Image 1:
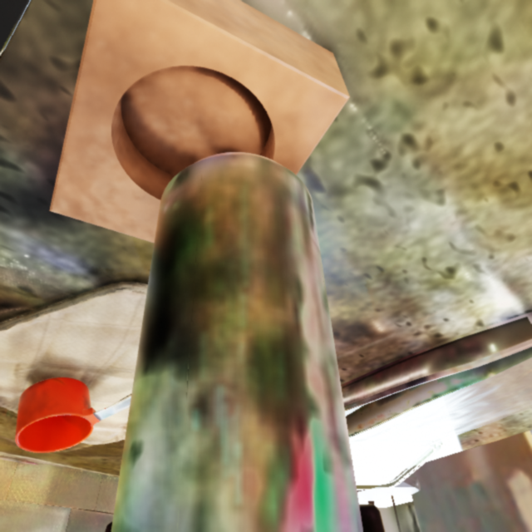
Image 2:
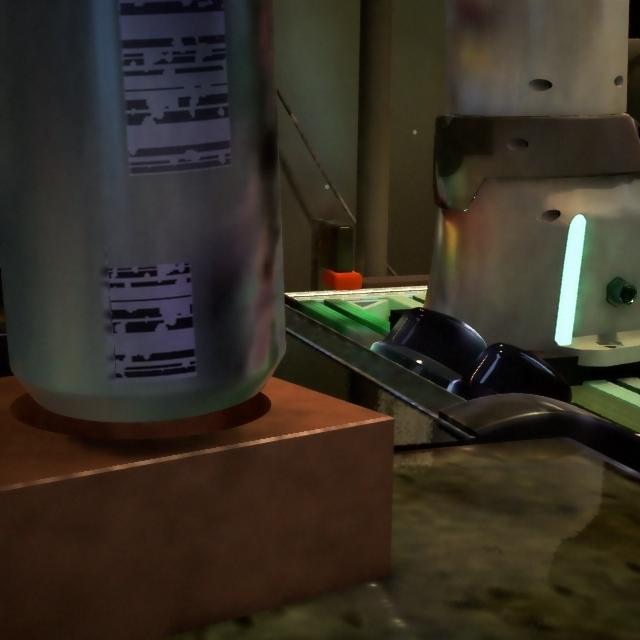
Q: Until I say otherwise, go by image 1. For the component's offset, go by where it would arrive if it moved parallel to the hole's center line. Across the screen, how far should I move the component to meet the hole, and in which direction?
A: 16.9 mm to the left

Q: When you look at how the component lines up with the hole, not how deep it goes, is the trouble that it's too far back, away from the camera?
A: Yes

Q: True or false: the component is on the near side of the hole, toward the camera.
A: False

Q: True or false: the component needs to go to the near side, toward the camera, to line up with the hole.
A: True

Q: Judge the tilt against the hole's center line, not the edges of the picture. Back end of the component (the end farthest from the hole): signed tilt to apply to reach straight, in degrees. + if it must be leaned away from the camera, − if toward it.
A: -5°

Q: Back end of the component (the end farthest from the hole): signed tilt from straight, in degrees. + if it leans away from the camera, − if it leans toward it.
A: 5°
